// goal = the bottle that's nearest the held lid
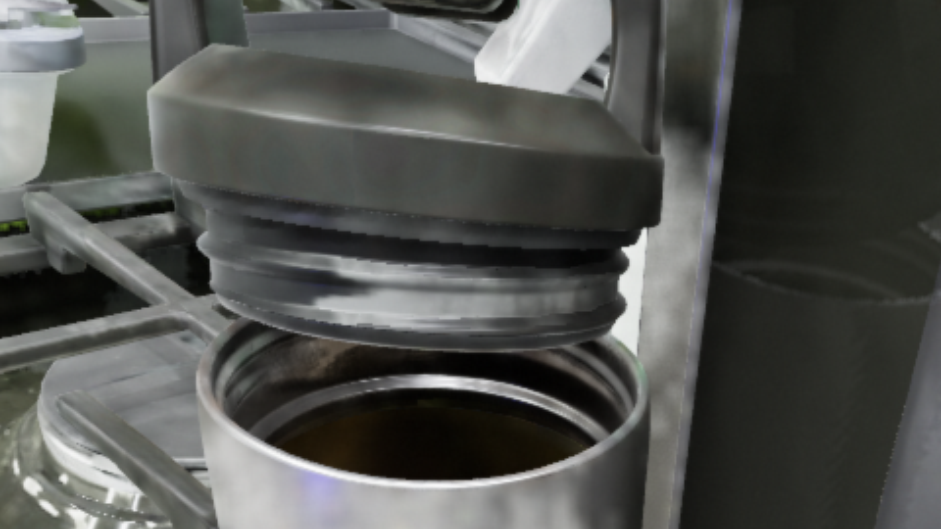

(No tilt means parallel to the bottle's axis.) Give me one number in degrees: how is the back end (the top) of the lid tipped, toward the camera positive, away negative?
-14.5°
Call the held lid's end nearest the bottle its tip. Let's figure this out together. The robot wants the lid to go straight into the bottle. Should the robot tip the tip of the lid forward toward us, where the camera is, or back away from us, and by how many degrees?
Back away from us, 14.5 degrees.
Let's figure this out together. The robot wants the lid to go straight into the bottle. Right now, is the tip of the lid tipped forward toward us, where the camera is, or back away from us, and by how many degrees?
Forward toward us, 14.5 degrees.
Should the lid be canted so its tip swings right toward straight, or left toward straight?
Right
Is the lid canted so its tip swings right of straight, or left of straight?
Left
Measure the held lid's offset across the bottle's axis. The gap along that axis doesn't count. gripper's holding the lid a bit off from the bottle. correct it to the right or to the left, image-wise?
to the right
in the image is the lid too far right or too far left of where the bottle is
too far left
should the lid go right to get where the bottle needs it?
yes
